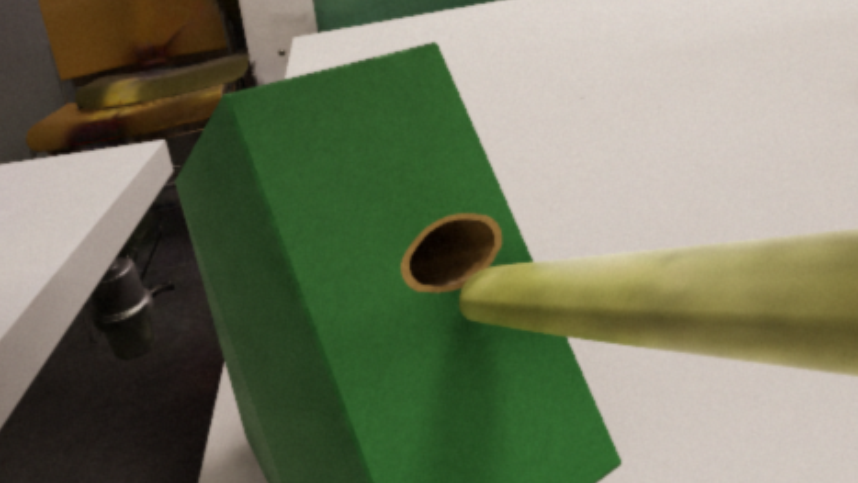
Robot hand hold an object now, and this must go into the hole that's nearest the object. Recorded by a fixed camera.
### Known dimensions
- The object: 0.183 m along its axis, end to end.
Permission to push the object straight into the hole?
Not yet. Tilt the object's tail end 14 deg further from the camera, pivoting on its leading end. Shift the object 6 mm toward the top of the picture and 2 mm nearer to the camera. Then guide it straight in.
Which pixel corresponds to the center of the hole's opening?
(453, 251)
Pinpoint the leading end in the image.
(489, 292)
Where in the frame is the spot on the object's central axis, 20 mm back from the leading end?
(565, 292)
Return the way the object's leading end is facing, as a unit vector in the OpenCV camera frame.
[-0.10, 0.22, 0.97]
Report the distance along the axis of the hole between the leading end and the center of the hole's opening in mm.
3 mm
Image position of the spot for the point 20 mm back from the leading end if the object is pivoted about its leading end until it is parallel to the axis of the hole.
(601, 281)
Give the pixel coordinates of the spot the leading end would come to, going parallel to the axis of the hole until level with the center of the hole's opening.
(476, 293)
